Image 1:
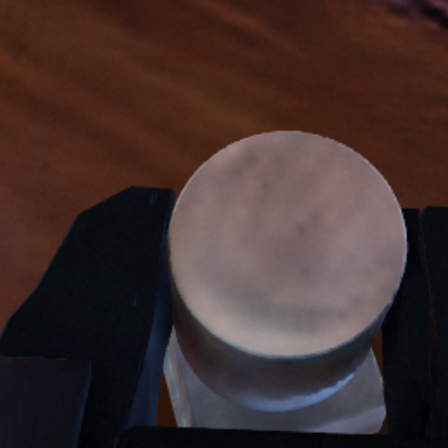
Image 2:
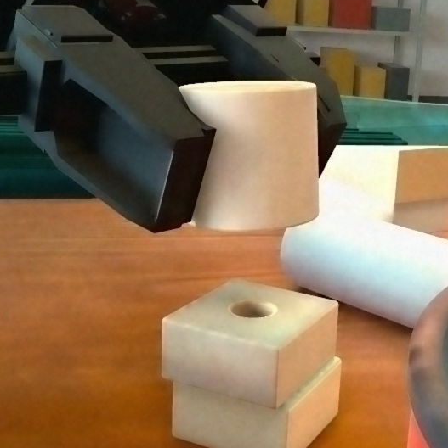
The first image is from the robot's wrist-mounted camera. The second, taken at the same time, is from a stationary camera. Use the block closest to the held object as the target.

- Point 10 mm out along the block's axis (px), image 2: (255, 268)
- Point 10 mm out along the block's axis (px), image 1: (275, 324)
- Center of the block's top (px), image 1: (273, 347)
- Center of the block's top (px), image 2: (254, 309)
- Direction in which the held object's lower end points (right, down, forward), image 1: [-0.15, 0.50, 0.85]
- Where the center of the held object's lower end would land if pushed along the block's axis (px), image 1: (271, 359)

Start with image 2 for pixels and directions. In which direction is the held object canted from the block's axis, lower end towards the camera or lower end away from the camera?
Towards

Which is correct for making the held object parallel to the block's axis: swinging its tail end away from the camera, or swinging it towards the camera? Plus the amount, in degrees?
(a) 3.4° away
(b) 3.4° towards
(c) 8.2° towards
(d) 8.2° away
b
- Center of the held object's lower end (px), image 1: (276, 307)
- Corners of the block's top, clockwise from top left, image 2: (159, 318), (233, 277), (340, 300), (279, 348)

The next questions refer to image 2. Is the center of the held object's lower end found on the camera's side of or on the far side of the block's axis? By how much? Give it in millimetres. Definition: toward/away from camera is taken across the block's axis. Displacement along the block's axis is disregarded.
Far side, 1.6 mm

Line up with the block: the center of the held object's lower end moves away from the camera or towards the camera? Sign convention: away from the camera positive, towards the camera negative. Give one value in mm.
-1.6
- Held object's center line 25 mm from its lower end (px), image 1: (287, 249)
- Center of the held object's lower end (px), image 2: (252, 216)
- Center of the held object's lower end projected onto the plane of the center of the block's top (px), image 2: (249, 306)

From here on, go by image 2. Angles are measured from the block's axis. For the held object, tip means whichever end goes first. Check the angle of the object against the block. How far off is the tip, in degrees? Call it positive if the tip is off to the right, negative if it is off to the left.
+4.4°
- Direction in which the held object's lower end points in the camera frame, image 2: [0.01, 0.98, 0.21]
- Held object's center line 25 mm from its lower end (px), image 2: (248, 105)
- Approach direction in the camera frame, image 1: [-0.13, 0.59, 0.80]

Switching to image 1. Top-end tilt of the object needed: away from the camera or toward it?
The top end needs tilting 5.4° away from the camera.

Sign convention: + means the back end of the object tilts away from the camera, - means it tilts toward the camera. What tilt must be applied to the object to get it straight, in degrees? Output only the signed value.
+5.4
